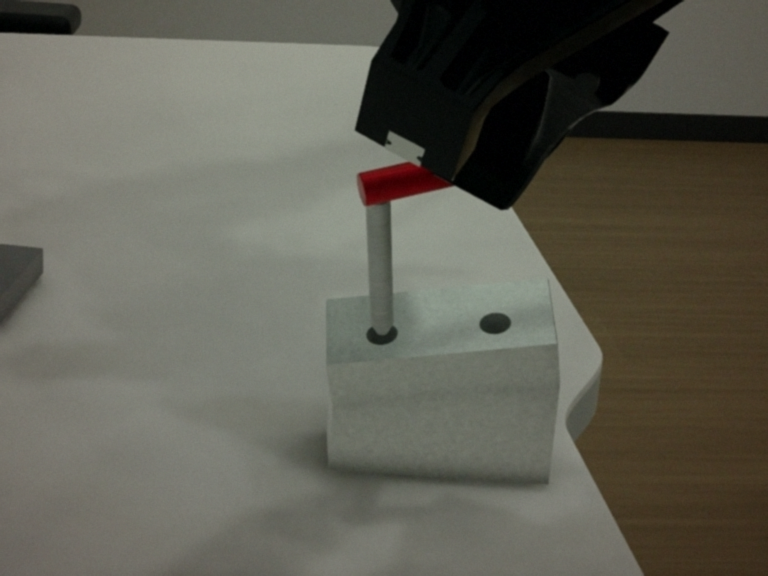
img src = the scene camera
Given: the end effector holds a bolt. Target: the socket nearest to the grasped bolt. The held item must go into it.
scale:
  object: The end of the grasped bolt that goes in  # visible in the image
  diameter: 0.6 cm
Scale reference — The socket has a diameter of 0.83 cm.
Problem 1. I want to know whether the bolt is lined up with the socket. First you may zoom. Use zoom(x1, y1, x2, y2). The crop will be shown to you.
zoom(300, 220, 490, 410)
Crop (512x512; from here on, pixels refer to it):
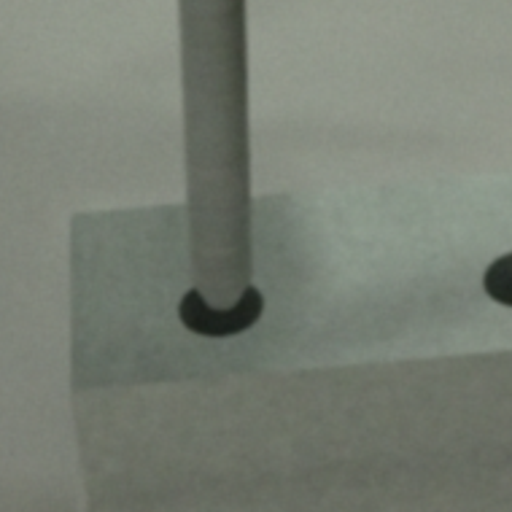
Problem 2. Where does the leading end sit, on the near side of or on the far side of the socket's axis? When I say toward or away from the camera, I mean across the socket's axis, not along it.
near side
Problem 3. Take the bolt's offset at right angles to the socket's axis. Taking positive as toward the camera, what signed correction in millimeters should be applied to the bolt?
-5.2 mm
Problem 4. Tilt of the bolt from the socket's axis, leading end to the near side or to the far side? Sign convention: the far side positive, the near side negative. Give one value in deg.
7
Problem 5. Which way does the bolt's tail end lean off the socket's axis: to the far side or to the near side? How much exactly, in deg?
near side, 7°
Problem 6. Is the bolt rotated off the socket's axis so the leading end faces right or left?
left
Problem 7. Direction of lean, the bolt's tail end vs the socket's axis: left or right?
right
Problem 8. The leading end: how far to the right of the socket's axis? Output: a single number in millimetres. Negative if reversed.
0.2
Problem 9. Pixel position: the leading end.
(221,300)
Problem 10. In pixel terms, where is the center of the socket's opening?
(221,307)
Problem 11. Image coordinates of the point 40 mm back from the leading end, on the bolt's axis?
(212,5)
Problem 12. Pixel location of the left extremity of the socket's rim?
(178,313)
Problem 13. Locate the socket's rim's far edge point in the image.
(216,278)
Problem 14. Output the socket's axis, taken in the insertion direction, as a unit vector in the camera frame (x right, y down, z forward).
[0.11, 0.75, 0.66]
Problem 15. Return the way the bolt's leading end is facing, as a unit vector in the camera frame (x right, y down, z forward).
[0.02, 0.67, 0.74]
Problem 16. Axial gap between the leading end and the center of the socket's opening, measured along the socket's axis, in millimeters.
5.6 mm
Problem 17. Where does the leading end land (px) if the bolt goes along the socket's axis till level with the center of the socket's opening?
(228,343)
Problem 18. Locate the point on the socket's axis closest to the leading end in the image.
(214,264)
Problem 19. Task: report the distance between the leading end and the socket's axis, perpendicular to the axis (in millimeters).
5.2 mm
